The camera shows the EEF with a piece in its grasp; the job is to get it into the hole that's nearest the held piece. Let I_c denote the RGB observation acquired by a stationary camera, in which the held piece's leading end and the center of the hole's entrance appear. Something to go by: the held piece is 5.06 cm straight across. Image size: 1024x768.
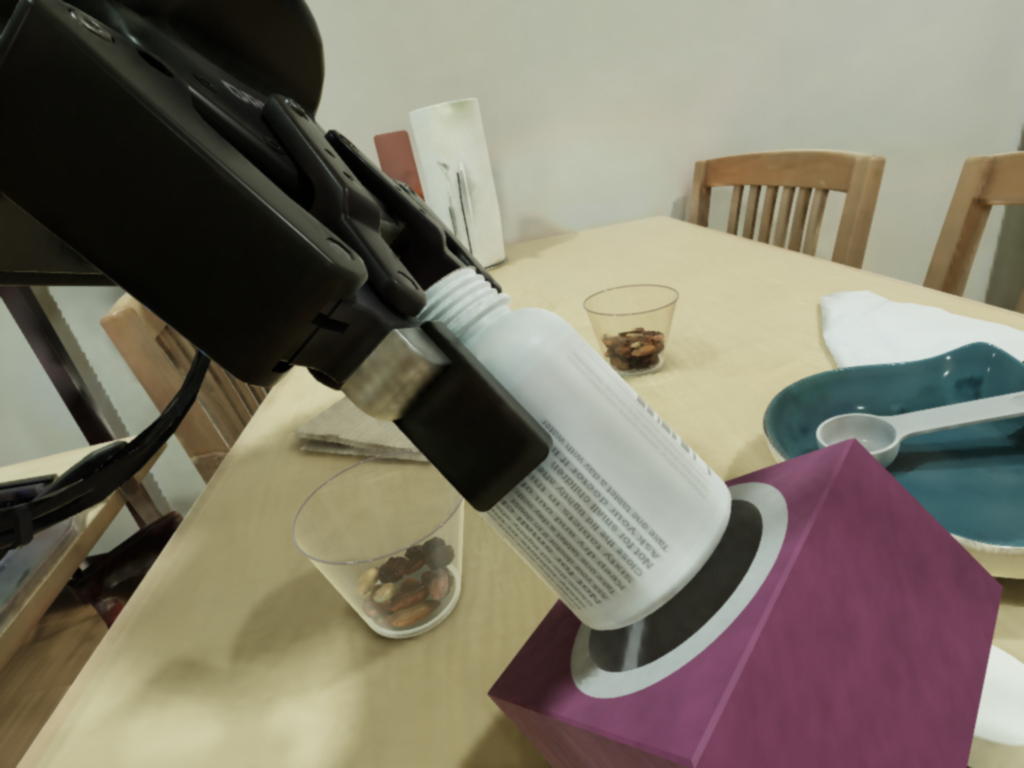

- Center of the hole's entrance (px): (669, 578)
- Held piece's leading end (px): (657, 556)
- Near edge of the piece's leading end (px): (689, 588)
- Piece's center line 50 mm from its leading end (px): (523, 416)
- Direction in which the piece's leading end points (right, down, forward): [0.70, 0.72, -0.04]
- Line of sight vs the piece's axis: 69°
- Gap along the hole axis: 2.8 mm
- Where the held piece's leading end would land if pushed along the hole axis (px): (665, 564)
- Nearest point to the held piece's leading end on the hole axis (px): (661, 569)
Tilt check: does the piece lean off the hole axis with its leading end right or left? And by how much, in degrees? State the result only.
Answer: Right, 1°
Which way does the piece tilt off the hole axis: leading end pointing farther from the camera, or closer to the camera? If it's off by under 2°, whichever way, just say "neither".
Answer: neither
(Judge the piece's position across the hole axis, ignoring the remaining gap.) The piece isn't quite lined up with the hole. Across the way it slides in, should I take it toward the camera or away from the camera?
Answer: toward
